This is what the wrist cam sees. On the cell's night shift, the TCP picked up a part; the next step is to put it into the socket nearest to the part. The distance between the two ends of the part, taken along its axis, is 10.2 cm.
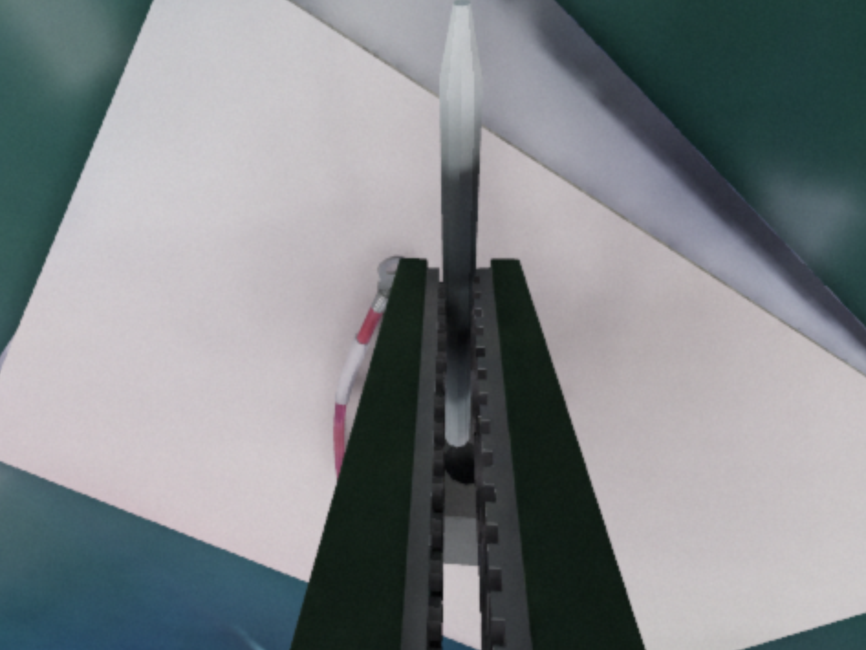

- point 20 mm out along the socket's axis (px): [469, 413]
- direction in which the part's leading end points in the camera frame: [0.07, 0.76, 0.65]
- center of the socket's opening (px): [466, 462]
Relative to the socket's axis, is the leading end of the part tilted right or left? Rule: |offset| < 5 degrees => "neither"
neither
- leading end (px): [457, 437]
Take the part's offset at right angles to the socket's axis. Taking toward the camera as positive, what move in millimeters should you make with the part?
-6.6 mm
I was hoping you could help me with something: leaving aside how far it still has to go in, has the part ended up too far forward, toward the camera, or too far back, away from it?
forward
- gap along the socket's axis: 20.6 mm
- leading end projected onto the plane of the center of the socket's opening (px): [455, 487]
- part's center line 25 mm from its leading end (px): [457, 376]
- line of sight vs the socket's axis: 31 degrees
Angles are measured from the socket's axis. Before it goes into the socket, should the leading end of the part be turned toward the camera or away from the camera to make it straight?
toward
